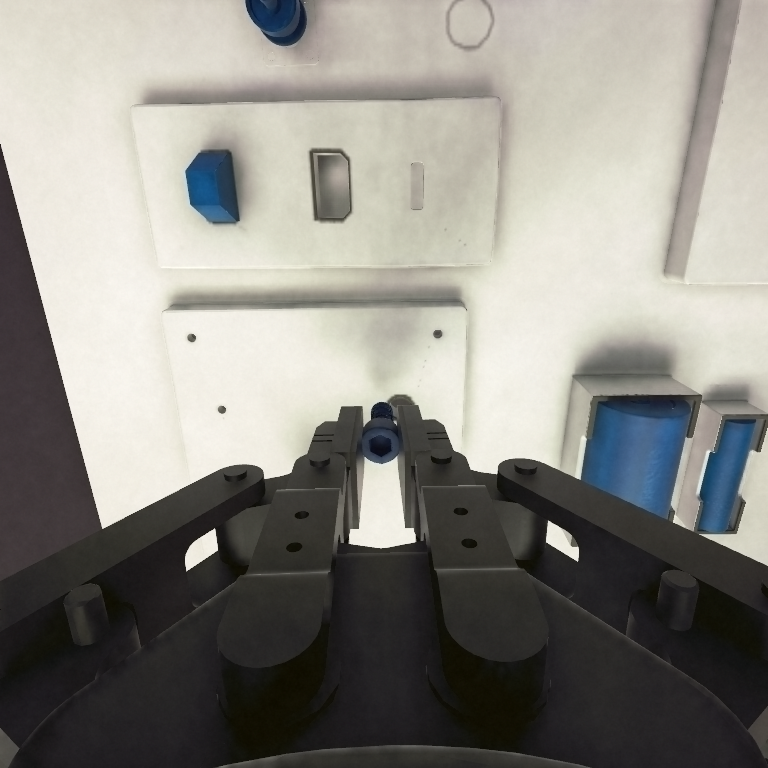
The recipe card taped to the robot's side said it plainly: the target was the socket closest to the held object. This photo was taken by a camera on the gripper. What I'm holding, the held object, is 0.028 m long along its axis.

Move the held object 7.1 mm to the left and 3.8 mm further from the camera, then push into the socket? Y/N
No. That move goes the wrong way. Swing the held object's back end 3° further from the camera, pivoting on its leading end. Shift the held object 7.1 mm to the right and 3.8 mm further from the camera. Then slide it straight in.
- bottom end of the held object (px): (381, 411)
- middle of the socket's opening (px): (401, 408)
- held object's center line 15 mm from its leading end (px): (381, 428)
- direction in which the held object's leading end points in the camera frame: [0.01, -0.32, 0.95]
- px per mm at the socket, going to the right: 2.6
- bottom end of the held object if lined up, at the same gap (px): (401, 421)
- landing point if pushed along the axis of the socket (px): (382, 399)
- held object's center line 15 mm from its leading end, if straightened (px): (381, 430)
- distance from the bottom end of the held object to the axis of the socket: 8.1 mm
